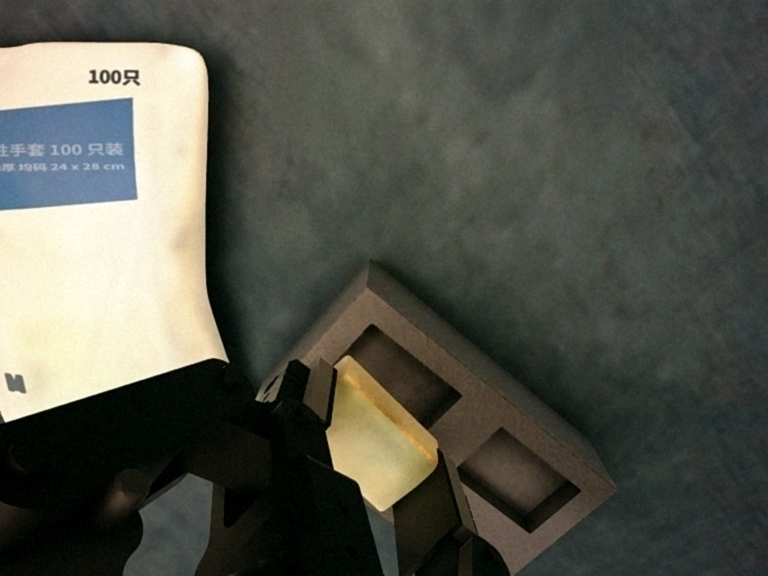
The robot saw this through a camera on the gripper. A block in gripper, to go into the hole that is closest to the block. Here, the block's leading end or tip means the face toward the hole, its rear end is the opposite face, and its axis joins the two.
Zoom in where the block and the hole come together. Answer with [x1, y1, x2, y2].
[190, 216, 550, 576]
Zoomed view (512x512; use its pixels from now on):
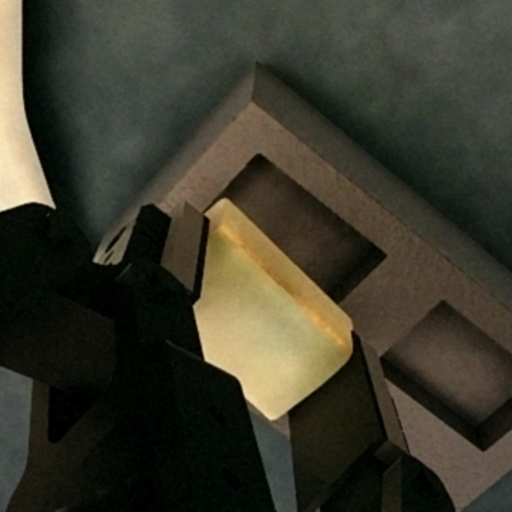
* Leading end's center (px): [250, 288]
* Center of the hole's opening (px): [288, 242]
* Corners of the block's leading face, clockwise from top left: [147, 261], [226, 193], [350, 315], [272, 376]
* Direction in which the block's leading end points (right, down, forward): [0.02, -0.30, 0.95]
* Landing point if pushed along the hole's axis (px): [254, 240]
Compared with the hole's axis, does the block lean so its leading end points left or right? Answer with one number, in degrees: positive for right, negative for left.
0
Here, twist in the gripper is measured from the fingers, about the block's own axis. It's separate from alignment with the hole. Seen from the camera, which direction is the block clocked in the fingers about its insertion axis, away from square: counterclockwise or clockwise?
clockwise
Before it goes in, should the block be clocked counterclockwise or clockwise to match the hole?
counterclockwise
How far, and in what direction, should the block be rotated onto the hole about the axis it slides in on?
6 degrees counterclockwise
